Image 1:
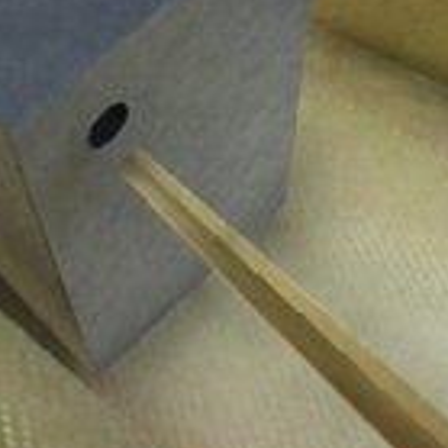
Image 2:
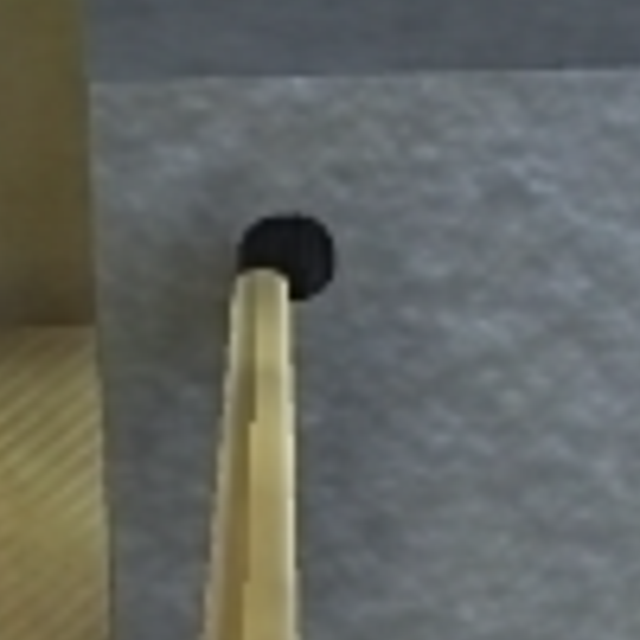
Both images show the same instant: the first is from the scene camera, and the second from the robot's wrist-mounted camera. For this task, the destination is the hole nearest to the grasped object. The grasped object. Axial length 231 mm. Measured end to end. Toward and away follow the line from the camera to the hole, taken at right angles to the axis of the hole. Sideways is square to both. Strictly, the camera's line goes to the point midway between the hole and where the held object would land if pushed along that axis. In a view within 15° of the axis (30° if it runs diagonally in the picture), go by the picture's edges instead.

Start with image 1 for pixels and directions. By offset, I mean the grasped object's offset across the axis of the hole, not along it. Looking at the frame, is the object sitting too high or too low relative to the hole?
Too low

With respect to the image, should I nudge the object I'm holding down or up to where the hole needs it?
up

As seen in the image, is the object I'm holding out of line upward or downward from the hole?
downward

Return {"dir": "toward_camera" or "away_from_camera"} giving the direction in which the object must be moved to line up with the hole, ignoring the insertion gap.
{"dir": "away_from_camera"}

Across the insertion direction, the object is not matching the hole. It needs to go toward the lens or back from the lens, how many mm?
Back from the lens, 0.9 mm.

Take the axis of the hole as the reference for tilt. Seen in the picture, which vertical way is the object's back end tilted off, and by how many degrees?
Down, 3.8°
